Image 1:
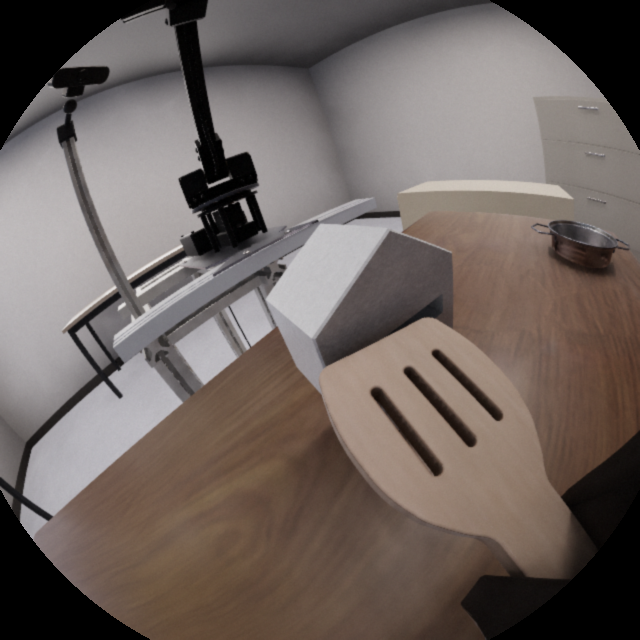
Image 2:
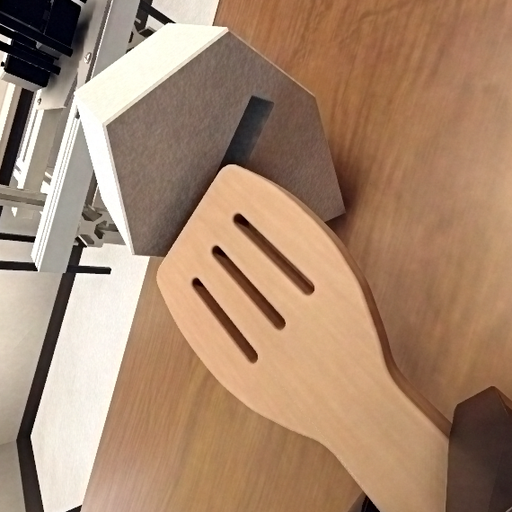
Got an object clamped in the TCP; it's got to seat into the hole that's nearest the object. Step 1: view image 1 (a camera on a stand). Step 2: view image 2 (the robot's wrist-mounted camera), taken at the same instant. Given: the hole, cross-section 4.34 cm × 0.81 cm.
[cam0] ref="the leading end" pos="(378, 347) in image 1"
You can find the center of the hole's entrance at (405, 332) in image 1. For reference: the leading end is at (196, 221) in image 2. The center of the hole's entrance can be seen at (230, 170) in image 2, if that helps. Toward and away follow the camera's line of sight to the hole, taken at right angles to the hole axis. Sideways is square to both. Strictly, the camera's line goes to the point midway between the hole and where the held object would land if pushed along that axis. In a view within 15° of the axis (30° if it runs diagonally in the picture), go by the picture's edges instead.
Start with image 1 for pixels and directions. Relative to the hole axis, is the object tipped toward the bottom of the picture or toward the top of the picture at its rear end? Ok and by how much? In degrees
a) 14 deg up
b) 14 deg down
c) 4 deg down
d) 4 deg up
b
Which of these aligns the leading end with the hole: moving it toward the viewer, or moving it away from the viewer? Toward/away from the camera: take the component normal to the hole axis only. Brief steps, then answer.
Image 1: leading end at (378, 347), hole at (405, 332)
Image 2: leading end at (196, 221), hole at (230, 170)
Let g be the gap along the axis, d the offset away from image 1's camera, and s the offset downward in image 1
s ≈ 7.7 mm
In image 1 it looks -4.6 mm out along the axis: 0.83 g + 0.56 d - 0.03 s = -4.6
In image 2 it looks 16.0 mm across the axis (down is positive): -0.76 d + 0.65 s = 16.0
Solving: g = 4.5 mm, d = -14.5 mm
So: away
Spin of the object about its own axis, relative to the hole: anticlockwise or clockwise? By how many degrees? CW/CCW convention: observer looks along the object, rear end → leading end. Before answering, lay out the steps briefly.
Across its leading end, its midline runs from (318, 376) to (426, 322)
Matched to the hole, that would run from (319, 379) to (426, 319)
So it's rolled about 4° clockwise
So: clockwise, 4 deg
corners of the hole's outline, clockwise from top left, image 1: (351, 360), (442, 293), (442, 311), (356, 379)
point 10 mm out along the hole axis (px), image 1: (428, 345)
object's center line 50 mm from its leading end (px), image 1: (506, 497)
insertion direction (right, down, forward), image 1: [-0.50, -0.34, 0.80]
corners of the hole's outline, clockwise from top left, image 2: (254, 89), (275, 103), (210, 239), (187, 235)
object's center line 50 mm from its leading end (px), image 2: (345, 386)
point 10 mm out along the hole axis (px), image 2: (250, 184)
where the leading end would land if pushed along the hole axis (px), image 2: (189, 213)
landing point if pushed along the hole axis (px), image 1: (367, 340)
